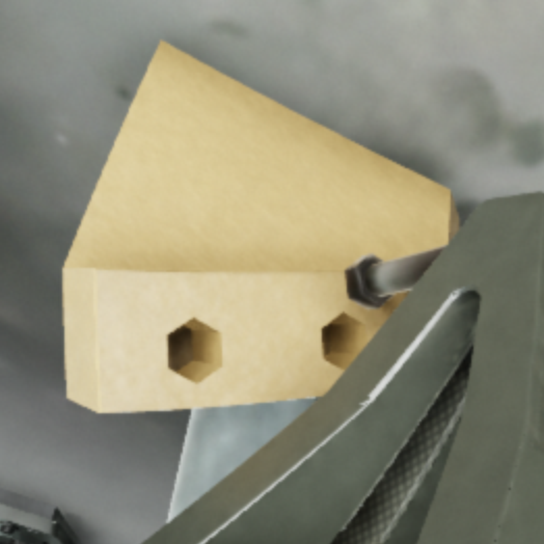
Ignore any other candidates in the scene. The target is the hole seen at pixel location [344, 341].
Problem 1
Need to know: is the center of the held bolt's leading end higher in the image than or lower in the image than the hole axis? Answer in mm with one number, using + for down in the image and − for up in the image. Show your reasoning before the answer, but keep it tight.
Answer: Leading end at [362, 283], hole at [344, 341]
Gap along the axis ≈ 4.4 mm
Pushed straight in, it lands at [347, 284]
Its miss has a component of 57.6 px up in the image
Scale that way ≈ 5.69 px/mm
Offset = 57.6 / 5.69 = 10.1 mm
So: -10.1

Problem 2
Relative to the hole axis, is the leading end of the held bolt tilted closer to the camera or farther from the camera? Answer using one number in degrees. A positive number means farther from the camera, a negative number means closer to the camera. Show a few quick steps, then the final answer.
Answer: Leading end at [362, 283]
10 mm back along its center line: [400, 274]
If it were straight, that would be at [399, 281]
The difference has a component of 2.0 px farther from the camera
At about 4.97 px/mm, that's 2.0 / 4.97 = 0.4 mm
Its rear end leans asin(0.4 / 10) = 2° that way, so its leading end points closer to the camera
So: -2

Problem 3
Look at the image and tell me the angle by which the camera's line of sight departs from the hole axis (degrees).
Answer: 34°
